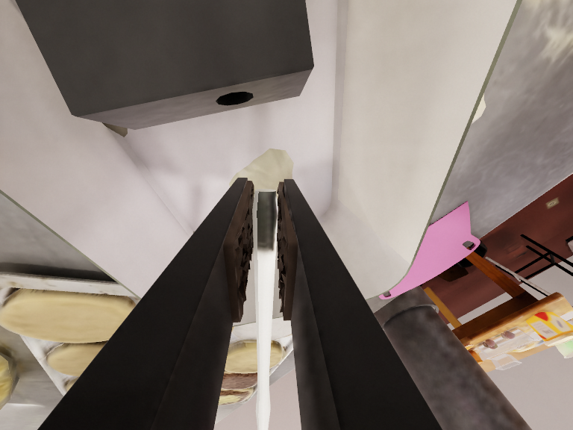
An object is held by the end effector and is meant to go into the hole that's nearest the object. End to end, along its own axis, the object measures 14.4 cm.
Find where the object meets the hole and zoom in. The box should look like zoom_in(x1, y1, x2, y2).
zoom_in(160, 40, 410, 290)
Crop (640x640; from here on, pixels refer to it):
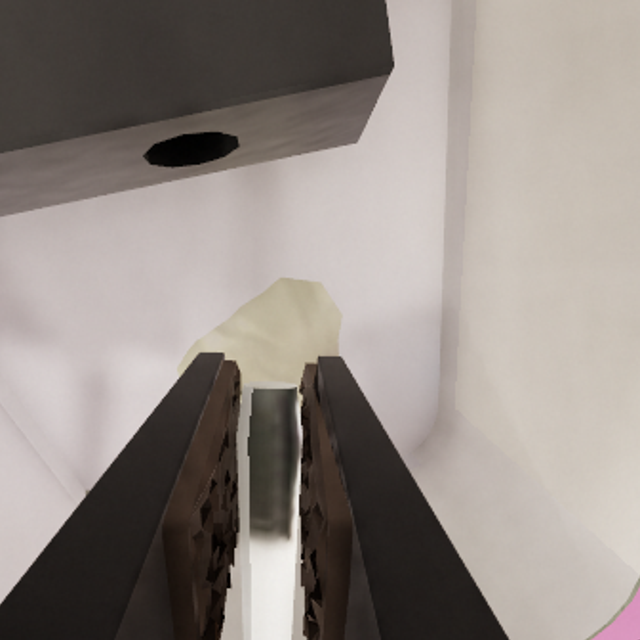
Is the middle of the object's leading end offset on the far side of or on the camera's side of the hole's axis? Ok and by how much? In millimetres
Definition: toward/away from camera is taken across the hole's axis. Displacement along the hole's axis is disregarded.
far side, 2 mm
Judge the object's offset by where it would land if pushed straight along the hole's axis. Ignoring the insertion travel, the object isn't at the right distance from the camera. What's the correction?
Bring it closer to the camera.
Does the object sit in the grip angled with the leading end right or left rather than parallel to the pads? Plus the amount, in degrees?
right, 1 degree
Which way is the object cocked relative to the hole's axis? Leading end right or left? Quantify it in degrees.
right, 14 degrees
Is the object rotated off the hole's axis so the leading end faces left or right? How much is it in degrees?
right, 14 degrees
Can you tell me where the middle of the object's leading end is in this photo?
(270, 384)
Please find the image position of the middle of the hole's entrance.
(192, 151)
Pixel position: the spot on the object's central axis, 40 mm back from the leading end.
(266, 626)
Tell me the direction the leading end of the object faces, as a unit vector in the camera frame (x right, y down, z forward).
[0.04, -0.96, -0.26]
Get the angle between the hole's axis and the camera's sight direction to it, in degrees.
74 degrees
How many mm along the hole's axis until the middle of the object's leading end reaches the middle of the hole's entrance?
30 mm
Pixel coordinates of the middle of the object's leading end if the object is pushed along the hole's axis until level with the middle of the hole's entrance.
(214, 151)
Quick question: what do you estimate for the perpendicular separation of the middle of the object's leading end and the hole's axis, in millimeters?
3 mm
